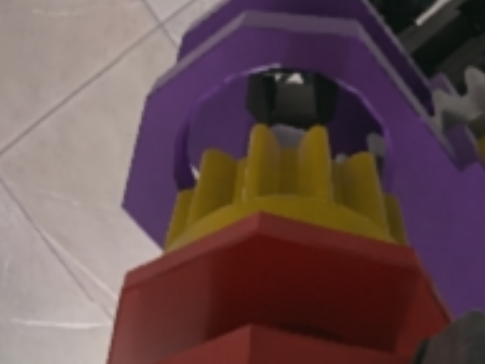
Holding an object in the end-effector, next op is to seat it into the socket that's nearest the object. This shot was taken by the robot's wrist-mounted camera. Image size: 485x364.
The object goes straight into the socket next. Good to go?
Not yet. Turn the object 23° counterclockwise, as seen from its rear end. Then guide it straight in.
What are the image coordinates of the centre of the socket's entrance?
(291, 96)
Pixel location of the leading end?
(289, 140)
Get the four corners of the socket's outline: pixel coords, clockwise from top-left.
(265, 76), (312, 72), (317, 115), (271, 119)
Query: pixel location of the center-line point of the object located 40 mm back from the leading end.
(286, 312)
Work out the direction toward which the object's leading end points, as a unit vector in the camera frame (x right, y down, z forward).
[-0.06, -0.37, 0.93]
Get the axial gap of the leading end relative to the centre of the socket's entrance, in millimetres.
17.3 mm
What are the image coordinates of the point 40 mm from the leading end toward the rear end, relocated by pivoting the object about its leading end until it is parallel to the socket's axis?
(273, 302)
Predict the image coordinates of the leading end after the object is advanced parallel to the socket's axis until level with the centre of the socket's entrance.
(293, 98)
